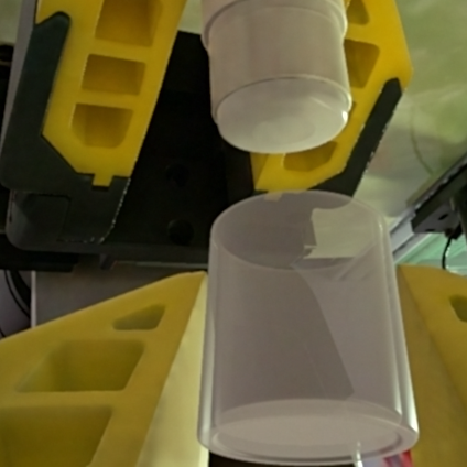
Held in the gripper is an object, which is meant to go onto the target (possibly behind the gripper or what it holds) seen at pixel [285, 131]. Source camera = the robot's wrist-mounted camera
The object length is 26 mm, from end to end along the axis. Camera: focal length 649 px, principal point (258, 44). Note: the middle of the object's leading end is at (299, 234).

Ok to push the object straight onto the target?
No. Swing the object's back end 5° to the right and 10° further from the camera, pivoting on its leading end. Then slide it straight on.
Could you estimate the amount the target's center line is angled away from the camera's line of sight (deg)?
64°
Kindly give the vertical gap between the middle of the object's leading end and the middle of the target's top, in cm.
1.6 cm
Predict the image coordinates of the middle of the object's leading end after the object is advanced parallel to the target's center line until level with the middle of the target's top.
(287, 132)
